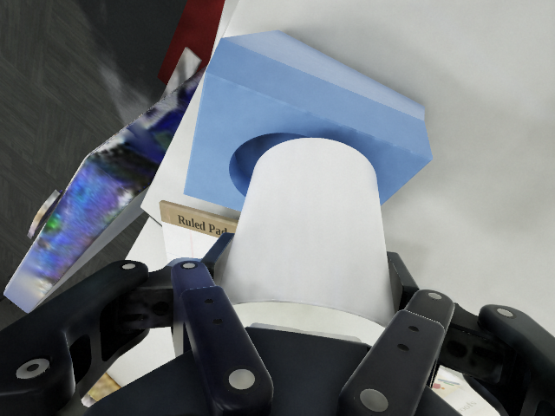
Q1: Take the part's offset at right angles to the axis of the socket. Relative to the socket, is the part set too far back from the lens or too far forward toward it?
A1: Too far forward toward the lens, 10.2 mm.
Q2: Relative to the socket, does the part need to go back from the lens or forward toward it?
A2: Back from the lens, 10.2 mm.
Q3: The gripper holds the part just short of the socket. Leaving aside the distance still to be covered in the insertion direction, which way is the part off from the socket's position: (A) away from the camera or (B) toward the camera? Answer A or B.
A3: B
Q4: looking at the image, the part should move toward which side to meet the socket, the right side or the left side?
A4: the left side
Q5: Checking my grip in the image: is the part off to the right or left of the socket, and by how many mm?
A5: Right, 14.9 mm
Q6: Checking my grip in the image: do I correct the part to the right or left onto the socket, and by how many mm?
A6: Left, 14.9 mm
